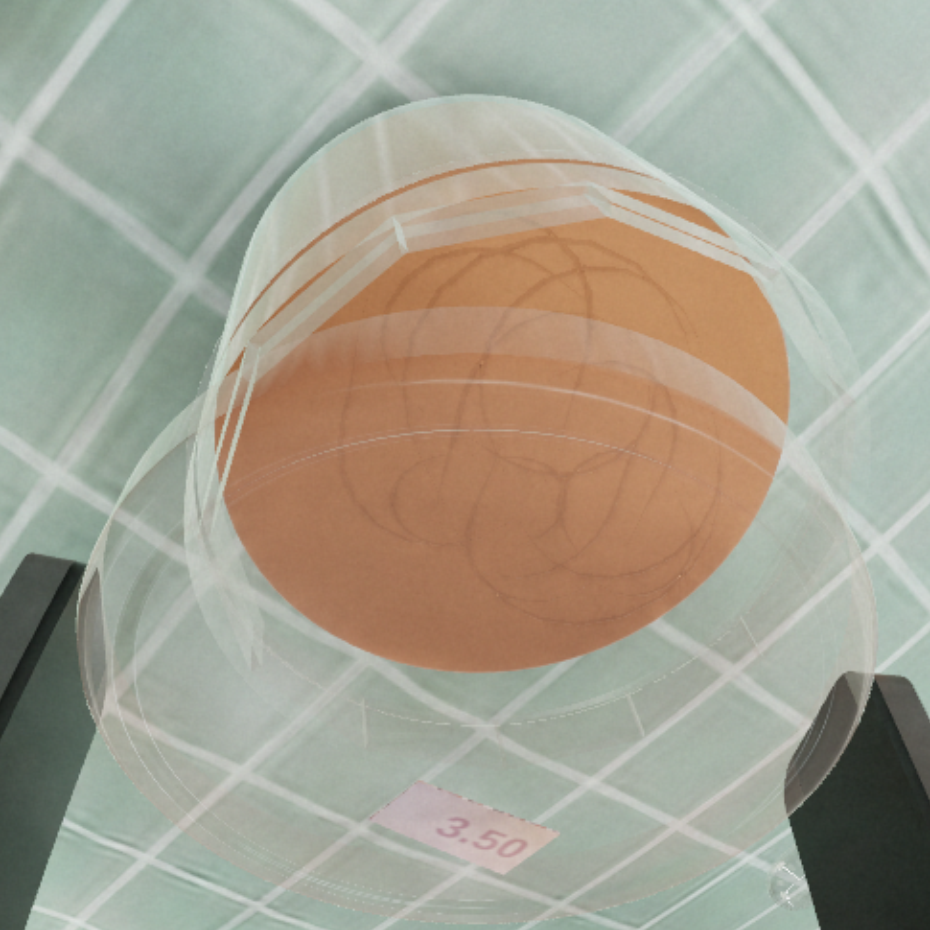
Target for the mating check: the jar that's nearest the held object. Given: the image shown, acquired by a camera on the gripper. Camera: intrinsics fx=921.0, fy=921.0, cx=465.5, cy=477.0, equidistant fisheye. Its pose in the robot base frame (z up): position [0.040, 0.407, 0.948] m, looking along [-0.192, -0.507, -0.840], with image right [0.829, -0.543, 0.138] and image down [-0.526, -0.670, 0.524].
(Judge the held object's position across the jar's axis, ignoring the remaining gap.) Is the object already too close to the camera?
No
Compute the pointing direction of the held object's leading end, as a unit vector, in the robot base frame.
[0.15, -0.04, -0.99]
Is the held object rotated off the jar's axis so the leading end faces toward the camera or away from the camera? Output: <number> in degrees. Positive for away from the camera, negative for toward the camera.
-0.4
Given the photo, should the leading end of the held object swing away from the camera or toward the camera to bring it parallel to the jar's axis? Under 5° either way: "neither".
neither
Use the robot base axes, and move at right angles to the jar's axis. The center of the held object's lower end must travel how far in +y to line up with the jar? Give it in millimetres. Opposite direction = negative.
3.4
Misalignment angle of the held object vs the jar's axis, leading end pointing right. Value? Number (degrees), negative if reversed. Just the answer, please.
8.8
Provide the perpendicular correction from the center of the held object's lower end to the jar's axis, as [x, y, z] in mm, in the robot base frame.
[12.9, 3.4, 0.0]
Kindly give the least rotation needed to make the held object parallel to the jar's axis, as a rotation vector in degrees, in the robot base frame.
[3, 8, 0]
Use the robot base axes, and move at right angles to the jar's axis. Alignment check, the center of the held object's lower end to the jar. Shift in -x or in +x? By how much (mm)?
+x, 12.9 mm
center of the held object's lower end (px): (476, 662)
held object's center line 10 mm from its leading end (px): (476, 732)
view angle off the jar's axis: 38.3°
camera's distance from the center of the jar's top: 10.1 cm
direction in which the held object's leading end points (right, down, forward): [0.01, -0.57, 0.82]
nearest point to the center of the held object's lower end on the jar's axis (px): (563, 583)
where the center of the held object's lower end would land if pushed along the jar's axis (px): (467, 620)
